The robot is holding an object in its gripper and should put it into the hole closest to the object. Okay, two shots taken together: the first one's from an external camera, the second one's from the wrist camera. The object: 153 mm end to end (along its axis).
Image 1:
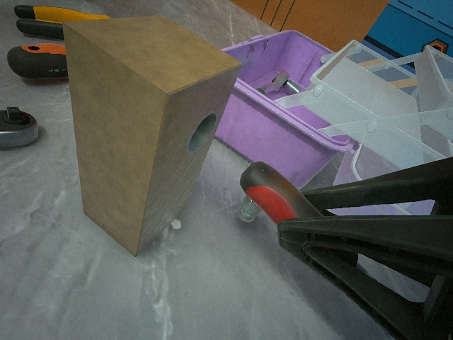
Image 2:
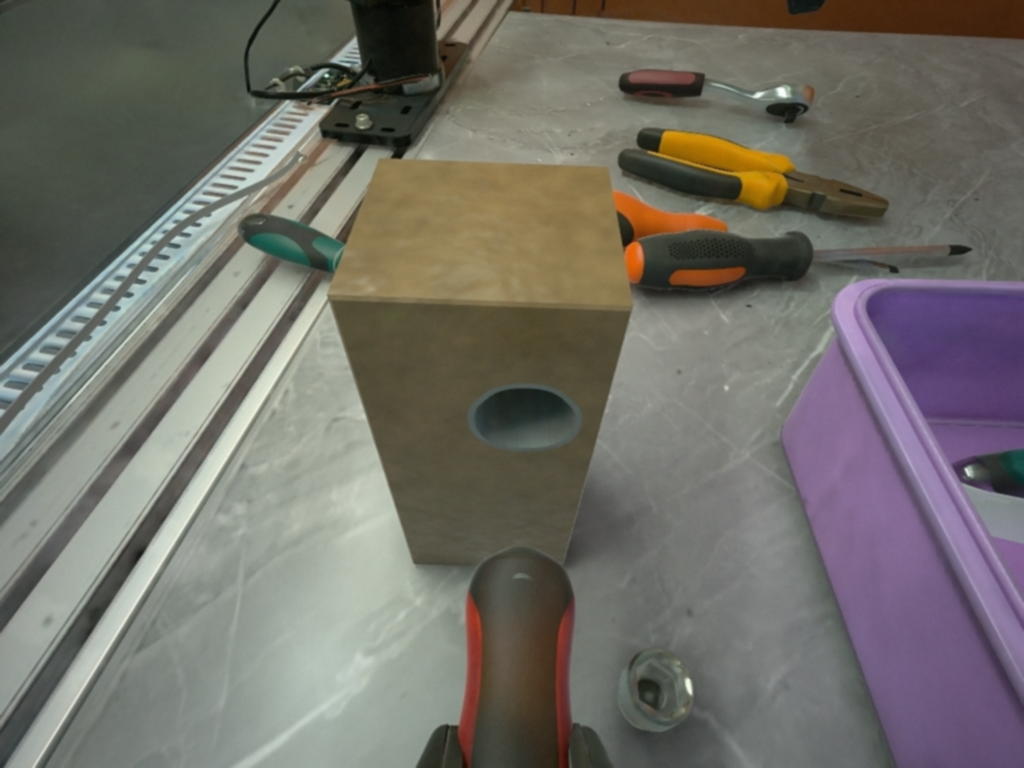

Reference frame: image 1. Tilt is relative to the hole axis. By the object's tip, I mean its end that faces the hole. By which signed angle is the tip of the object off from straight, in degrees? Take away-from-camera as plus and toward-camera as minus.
-7°
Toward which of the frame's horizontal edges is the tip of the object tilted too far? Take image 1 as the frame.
Toward the top edge
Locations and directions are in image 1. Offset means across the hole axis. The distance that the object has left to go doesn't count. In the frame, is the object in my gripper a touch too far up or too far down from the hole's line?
down
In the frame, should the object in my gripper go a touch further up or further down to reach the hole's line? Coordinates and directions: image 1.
up
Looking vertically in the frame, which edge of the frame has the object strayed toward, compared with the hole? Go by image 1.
The bottom edge
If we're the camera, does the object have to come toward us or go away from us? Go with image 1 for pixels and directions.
toward us
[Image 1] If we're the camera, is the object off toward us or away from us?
away from us
